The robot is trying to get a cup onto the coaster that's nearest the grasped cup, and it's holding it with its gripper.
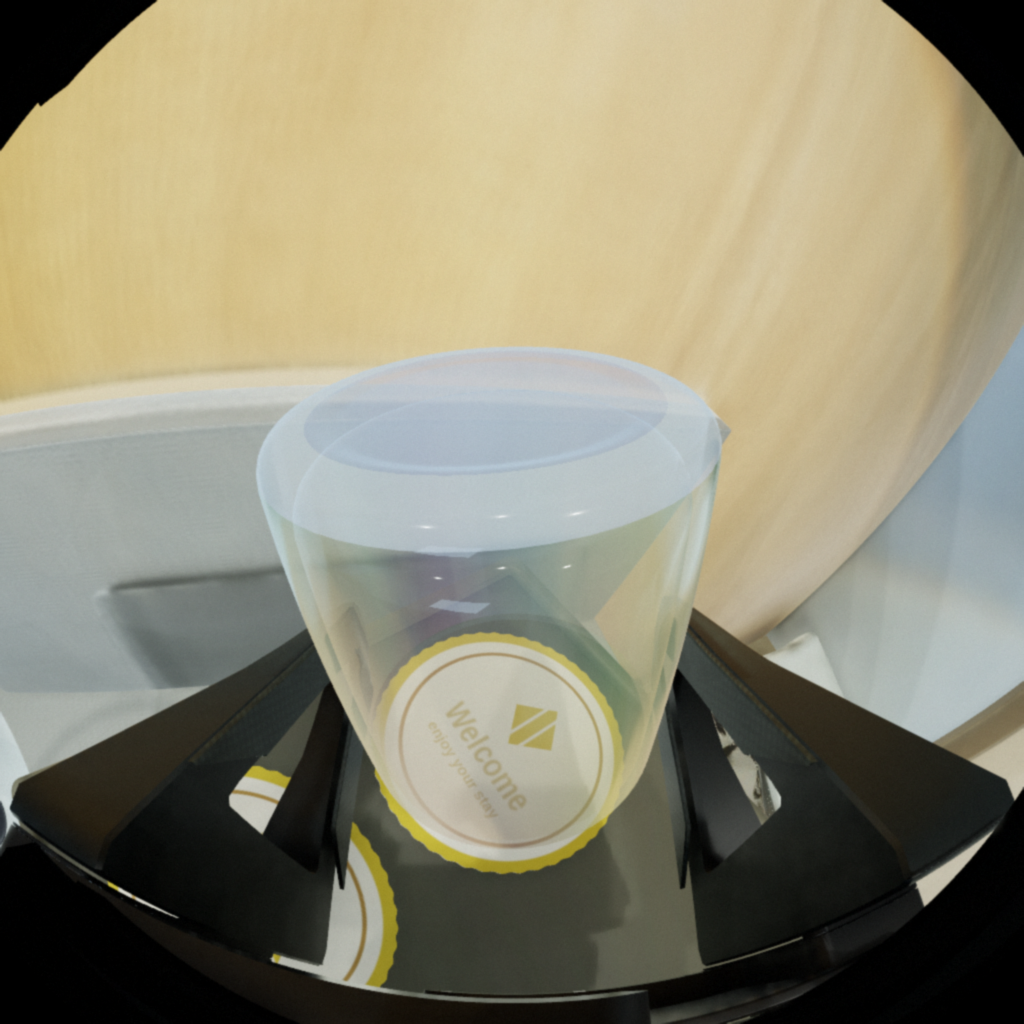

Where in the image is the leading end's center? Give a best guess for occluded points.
[510, 713]
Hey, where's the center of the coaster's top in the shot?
[506, 744]
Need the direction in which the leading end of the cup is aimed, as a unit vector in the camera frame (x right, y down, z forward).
[0.04, 0.84, 0.54]
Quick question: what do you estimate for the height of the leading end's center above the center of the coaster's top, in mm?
26.1 mm
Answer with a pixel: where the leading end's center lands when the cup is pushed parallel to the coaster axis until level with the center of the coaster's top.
[485, 742]
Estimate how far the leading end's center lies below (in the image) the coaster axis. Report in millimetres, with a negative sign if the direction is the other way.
0.0
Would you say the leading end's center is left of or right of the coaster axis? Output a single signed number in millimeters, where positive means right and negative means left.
-6.3
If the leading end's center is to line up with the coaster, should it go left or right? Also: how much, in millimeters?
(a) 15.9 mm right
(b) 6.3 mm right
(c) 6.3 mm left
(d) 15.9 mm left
b
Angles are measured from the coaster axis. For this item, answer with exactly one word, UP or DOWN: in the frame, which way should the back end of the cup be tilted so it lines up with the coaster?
DOWN
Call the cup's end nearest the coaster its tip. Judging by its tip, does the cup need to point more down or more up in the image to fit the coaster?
up
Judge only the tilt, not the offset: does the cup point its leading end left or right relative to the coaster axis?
Right
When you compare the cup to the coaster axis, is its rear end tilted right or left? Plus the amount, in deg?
Left, 19°
